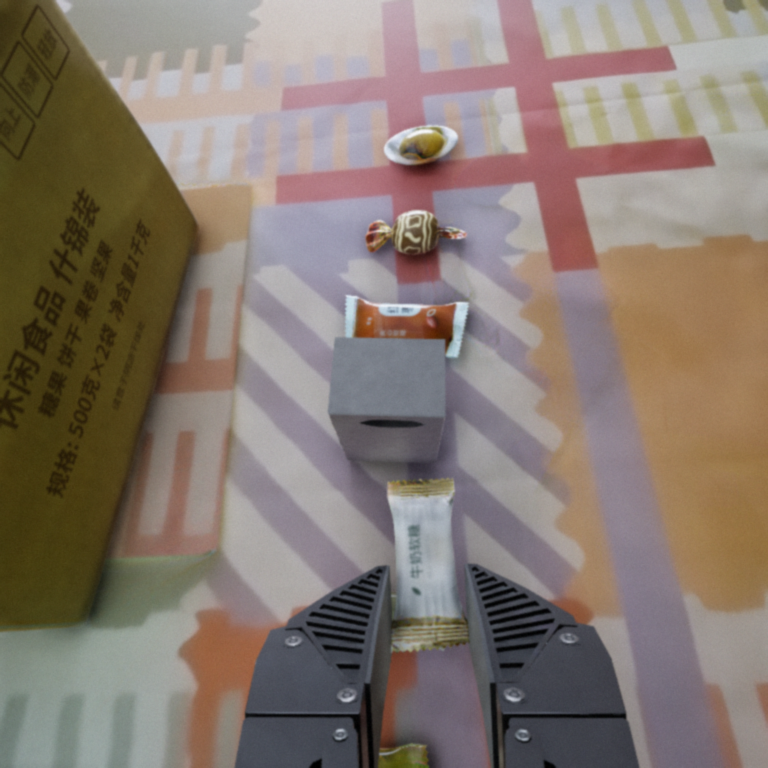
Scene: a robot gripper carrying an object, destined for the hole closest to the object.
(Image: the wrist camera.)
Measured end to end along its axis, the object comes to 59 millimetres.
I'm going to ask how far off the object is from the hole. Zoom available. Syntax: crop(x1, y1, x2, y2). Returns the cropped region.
crop(200, 290, 600, 690)
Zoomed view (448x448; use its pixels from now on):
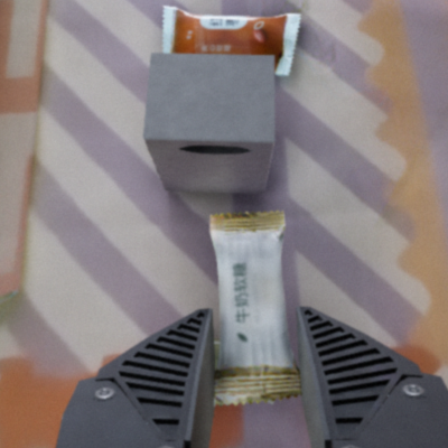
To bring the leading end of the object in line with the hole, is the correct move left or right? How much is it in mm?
left, 11.2 mm
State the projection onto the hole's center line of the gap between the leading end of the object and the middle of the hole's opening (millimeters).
19.3 mm
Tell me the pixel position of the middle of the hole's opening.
[215, 150]
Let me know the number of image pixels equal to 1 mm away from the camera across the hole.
0.9
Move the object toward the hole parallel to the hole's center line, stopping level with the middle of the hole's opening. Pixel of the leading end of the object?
[247, 157]
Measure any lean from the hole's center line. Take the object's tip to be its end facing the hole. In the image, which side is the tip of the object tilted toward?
Left
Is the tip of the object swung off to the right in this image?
No.
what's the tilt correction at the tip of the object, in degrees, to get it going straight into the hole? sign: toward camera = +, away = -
+4°
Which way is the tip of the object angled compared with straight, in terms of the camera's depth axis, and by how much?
Away from the camera, 4°
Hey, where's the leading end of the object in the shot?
[246, 211]
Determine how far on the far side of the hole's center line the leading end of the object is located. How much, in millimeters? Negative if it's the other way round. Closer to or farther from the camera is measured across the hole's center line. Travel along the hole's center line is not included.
7.4
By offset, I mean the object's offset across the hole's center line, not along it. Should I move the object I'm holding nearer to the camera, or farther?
I should move it nearer.
